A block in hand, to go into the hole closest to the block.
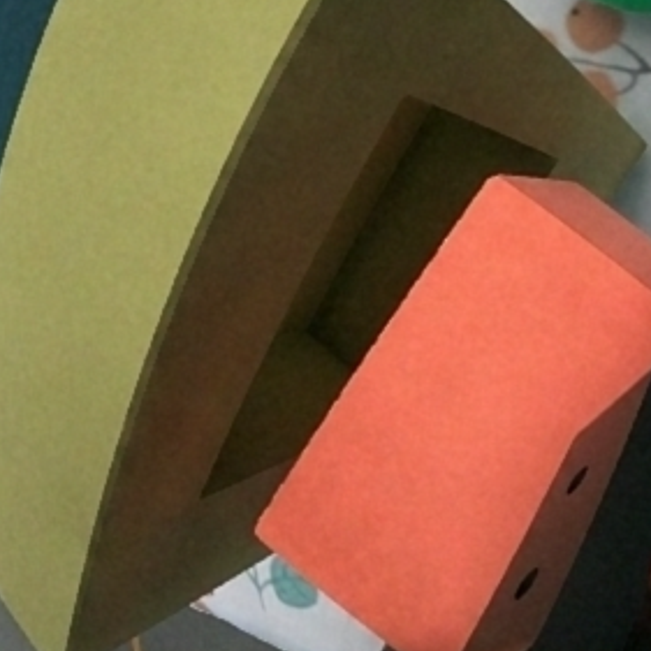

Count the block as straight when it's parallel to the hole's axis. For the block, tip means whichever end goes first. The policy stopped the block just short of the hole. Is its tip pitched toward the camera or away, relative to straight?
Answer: Its tip is pitched toward the camera.
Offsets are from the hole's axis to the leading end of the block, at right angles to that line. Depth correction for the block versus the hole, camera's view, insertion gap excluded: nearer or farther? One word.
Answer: nearer
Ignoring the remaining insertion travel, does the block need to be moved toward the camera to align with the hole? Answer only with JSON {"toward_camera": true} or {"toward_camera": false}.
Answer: {"toward_camera": true}
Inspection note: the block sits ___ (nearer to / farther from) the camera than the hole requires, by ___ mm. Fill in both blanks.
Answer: Farther from, 4.4 mm
